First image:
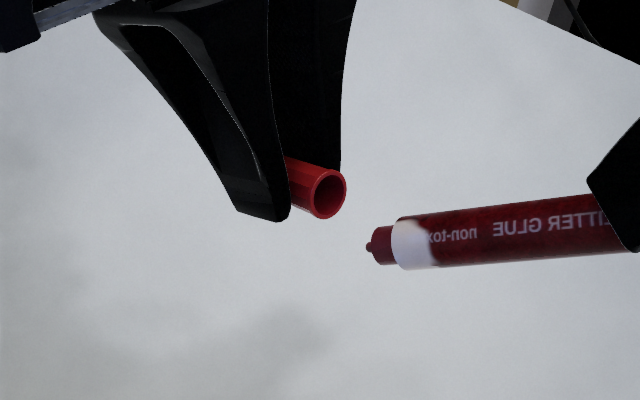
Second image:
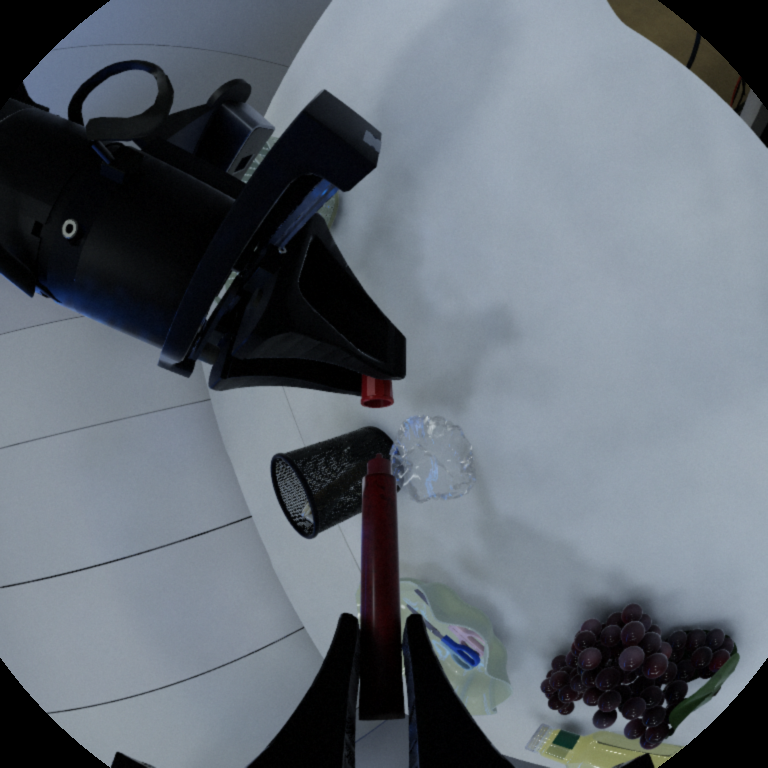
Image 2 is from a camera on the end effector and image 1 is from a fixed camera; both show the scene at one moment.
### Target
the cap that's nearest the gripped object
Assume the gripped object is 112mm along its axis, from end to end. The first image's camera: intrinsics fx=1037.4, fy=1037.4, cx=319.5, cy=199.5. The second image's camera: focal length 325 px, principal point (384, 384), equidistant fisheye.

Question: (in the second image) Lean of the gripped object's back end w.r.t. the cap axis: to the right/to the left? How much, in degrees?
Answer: left, 1°
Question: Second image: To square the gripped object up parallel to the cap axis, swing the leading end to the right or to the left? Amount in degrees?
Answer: left, 1°
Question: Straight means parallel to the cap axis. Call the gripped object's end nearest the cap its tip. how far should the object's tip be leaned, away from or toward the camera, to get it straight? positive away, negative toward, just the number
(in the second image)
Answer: -22°
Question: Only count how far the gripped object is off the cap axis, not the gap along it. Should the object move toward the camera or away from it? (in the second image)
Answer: toward
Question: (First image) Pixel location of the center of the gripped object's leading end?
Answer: (366, 247)
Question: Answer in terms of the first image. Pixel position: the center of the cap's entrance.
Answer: (328, 195)
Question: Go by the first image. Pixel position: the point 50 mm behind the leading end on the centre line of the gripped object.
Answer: (533, 230)
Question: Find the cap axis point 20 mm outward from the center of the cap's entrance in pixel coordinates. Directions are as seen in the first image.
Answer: (379, 214)
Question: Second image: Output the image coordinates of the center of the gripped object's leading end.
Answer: (379, 453)
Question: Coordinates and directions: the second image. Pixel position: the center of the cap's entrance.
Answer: (377, 403)
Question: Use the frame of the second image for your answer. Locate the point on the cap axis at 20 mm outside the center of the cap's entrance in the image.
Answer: (378, 449)
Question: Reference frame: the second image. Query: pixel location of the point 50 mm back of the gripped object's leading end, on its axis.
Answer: (380, 564)
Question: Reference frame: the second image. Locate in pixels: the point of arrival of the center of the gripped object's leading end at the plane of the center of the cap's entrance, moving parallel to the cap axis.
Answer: (377, 409)
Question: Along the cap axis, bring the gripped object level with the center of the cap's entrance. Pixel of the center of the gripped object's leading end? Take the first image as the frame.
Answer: (315, 226)
